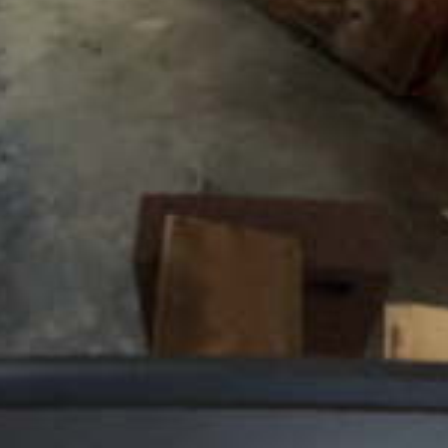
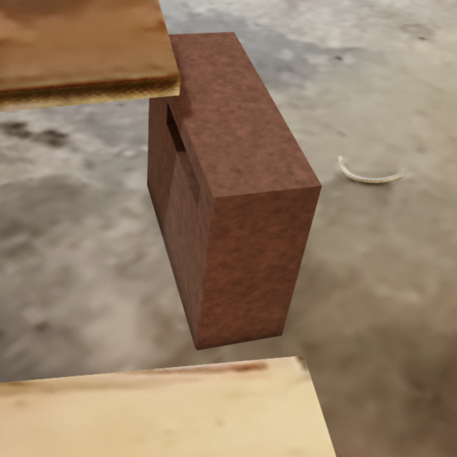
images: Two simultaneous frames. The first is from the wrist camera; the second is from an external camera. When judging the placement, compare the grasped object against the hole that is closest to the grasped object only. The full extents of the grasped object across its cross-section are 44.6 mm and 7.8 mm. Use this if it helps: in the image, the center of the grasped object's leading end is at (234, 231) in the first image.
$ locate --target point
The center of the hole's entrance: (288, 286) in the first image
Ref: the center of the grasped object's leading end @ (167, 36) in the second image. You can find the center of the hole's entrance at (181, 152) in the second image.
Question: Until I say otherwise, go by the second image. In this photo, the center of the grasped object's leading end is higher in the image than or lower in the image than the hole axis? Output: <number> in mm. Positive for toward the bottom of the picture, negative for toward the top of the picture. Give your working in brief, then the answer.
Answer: Leading end at (167, 36), hole at (181, 152)
Gap along the axis ≈ 1.6 mm
Pushed straight in, it lands at (172, 35)
Its miss has a component of 116.9 px toward the top of the picture
Scale that way ≈ 3.19 px/mm
Offset = 116.9 / 3.19 = 36.6 mm
=> -36.6

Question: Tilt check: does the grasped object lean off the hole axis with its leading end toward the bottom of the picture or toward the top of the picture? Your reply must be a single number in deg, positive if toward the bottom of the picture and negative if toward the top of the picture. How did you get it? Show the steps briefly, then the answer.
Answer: Leading end at (167, 36)
30 mm back along its center line: (70, 43)
If it were straight, that would be at (70, 40)
The difference has a component of 3.6 px toward the bottom of the picture
At about 3.44 px/mm, that's 3.6 / 3.44 = 1.0 mm
Its tail end leans asin(1.0 / 30) = 2° that way, so its leading end points toward the top of the picture
=> -2

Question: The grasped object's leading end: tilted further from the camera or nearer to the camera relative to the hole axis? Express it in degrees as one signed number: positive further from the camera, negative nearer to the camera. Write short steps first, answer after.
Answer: If it were straight, the grasped object would be seen about 78° from end-on
It's seen about 79° from end-on
Its tail end leans 79 - 78 = 1° further from the camera, so its leading end points nearer to the camera
=> -1

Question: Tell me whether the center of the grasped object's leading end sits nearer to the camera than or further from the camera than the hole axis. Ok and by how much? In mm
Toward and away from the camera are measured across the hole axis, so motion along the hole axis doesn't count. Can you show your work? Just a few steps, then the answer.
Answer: The second image: leading end at (167, 36), hole at (181, 152)
The first image: leading end at (234, 231), hole at (288, 286)
Let g be the gap along the axis, d the offset away from the second image's camera, and s the offset downward in the second image
s ≈ -36.7 mm
In the second image it looks 0.8 mm out along the axis: 0.98 g + 0.21 d + 0.02 s = 0.8
In the first image it looks -17.0 mm across the axis (right is positive): -0.88 d + 0.47 s = -17.0
Solving: g = 1.6 mm, d = -0.3 mm
=> 0.3 mm nearer

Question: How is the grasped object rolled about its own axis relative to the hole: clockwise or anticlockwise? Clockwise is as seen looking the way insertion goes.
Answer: clockwise

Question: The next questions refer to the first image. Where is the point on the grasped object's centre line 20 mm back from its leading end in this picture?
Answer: (232, 282)

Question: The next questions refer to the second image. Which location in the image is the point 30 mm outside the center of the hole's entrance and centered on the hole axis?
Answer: (88, 161)

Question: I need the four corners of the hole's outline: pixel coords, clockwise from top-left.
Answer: (167, 101), (199, 187), (197, 209), (166, 122)

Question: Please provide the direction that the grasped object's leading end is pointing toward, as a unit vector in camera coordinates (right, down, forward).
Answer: [0.96, -0.15, 0.24]

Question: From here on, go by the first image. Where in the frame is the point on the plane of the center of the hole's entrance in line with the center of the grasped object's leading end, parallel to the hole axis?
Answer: (234, 227)
